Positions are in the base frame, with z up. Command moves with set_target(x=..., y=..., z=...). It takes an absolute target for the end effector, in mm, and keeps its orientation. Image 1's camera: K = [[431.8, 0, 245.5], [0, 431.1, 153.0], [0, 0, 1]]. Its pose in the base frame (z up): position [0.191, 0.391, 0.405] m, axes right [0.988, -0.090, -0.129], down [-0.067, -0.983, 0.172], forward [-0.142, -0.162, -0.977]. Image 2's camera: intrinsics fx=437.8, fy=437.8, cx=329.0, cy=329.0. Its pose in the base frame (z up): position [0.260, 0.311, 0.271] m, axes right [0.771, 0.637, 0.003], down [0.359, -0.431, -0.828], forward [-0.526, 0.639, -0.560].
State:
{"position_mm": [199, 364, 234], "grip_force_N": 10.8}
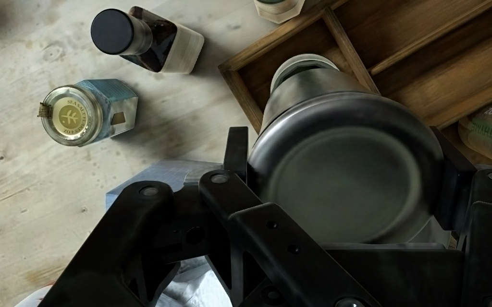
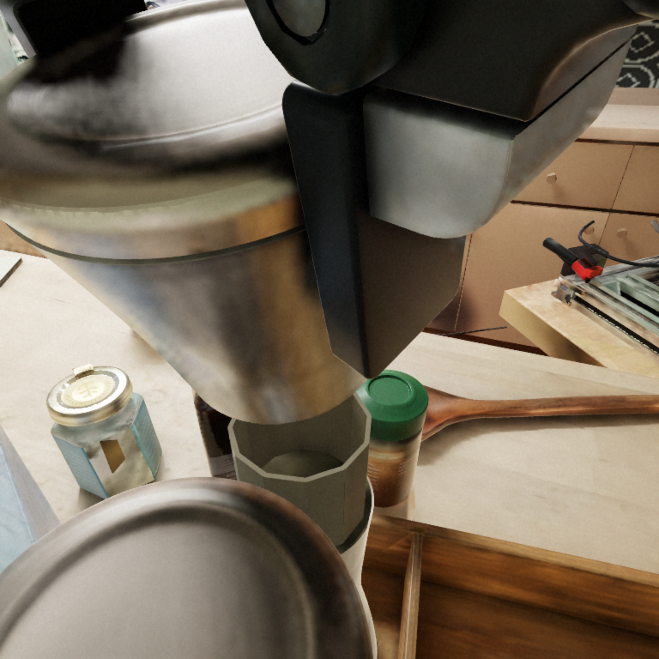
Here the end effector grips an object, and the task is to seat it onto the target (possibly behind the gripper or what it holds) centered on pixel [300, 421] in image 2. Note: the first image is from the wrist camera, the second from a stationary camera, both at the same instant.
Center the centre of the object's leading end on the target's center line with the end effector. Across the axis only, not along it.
set_target(x=197, y=370, z=234)
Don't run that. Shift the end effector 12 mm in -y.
set_target(x=199, y=352, z=234)
